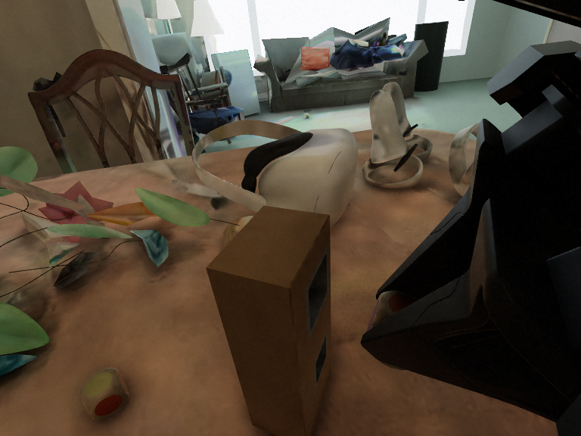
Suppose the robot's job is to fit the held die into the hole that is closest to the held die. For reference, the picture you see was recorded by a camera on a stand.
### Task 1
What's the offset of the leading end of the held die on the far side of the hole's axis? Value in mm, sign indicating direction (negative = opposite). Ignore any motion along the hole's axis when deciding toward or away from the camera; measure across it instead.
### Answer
-12.5

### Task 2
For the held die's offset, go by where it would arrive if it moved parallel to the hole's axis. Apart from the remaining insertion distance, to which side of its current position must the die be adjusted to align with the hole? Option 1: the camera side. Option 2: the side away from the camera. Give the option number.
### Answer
2

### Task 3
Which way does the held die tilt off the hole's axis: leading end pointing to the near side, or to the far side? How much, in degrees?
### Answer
7° to the near side

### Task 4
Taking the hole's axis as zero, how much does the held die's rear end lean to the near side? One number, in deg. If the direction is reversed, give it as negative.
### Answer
-7

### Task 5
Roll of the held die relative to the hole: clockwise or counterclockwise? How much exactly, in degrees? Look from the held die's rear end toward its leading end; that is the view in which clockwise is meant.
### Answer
10° clockwise

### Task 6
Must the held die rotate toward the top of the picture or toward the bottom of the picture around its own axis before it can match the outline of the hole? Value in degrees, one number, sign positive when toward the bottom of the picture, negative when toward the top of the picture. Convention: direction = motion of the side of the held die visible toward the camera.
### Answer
+10

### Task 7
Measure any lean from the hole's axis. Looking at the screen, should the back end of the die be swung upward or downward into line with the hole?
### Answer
upward

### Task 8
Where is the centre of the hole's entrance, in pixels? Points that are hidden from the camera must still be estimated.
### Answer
(318, 291)

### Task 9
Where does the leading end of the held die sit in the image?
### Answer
(372, 317)

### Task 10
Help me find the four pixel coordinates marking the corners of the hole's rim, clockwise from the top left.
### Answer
(326, 252), (327, 291), (310, 331), (308, 290)

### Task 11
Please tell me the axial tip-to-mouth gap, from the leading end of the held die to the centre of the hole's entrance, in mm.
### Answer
26.5

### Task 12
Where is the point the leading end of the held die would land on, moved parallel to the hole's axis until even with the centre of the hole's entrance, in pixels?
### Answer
(309, 301)
